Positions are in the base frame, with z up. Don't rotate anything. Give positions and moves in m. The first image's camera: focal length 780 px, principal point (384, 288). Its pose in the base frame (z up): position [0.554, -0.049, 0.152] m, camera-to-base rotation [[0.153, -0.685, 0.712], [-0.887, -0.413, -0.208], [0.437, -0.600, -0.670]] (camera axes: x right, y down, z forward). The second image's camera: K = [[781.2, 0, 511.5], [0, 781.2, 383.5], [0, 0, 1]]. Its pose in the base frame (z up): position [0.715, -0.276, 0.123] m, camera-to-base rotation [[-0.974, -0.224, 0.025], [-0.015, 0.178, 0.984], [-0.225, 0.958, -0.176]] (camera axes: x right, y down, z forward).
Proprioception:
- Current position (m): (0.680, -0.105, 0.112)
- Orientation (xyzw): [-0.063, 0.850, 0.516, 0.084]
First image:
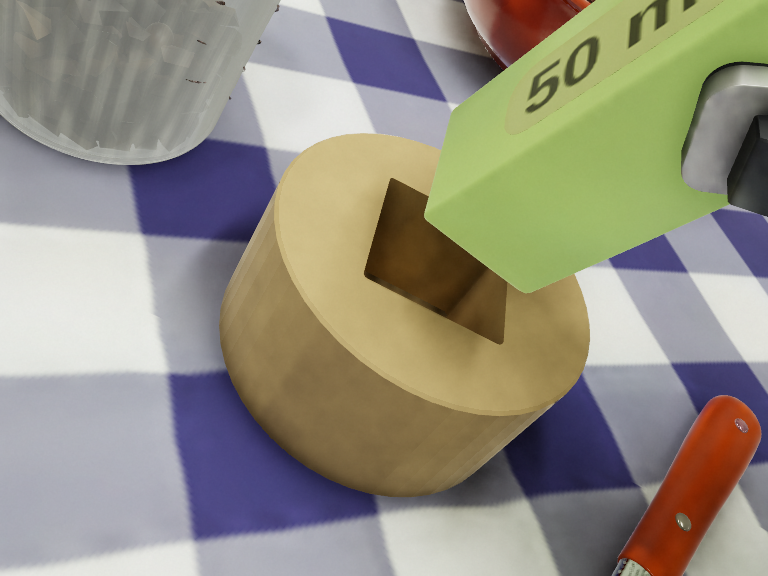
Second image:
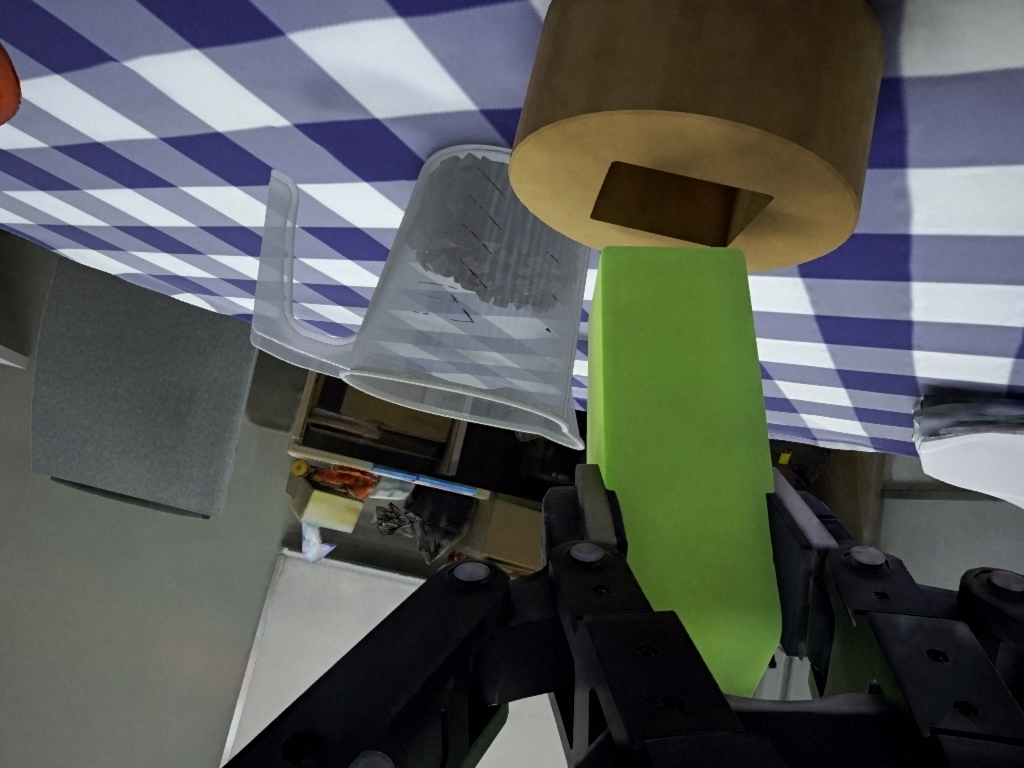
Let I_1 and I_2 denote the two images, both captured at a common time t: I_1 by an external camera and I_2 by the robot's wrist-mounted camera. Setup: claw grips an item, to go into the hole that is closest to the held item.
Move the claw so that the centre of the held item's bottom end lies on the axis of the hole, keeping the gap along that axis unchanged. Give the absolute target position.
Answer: (0.680, -0.105, 0.112)
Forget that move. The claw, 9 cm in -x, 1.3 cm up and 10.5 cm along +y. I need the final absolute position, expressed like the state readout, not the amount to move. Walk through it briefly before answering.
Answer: Now at (0.680, -0.105, 0.112)
Move by (-0.090, 0.105, 0.013)
x: 0.680 - 0.090 = 0.590
y: -0.105 + 0.105 = 0.000
z: 0.112 + 0.013 = 0.125
Final answer: (0.590, 0.000, 0.125)
